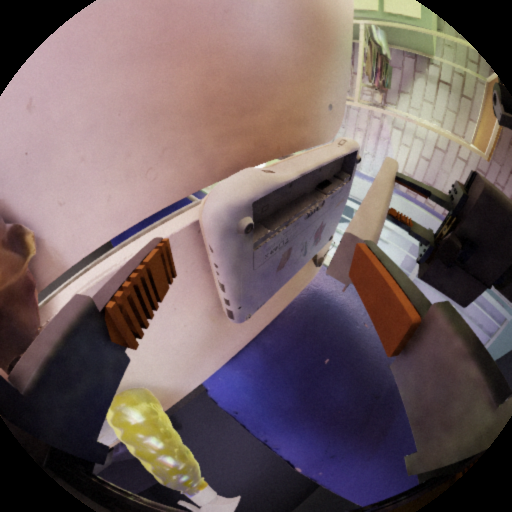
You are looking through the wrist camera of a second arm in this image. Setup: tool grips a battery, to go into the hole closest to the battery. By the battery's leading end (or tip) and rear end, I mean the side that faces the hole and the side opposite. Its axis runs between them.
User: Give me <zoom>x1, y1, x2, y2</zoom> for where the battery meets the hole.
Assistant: <zoom>210, 80, 450, 320</zoom>
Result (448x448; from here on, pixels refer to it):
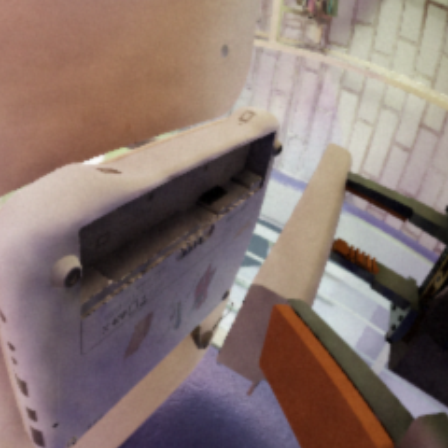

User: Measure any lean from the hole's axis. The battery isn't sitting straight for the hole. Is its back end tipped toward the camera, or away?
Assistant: Away

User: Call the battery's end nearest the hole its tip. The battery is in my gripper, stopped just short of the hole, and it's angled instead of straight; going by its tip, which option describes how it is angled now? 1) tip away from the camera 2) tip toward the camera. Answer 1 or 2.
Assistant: 2
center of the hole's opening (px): [205, 198]
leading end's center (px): [295, 213]
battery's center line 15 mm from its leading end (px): [320, 226]
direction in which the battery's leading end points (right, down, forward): [-0.79, -0.49, 0.37]
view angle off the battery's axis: 88°
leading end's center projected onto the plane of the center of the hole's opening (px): [214, 176]
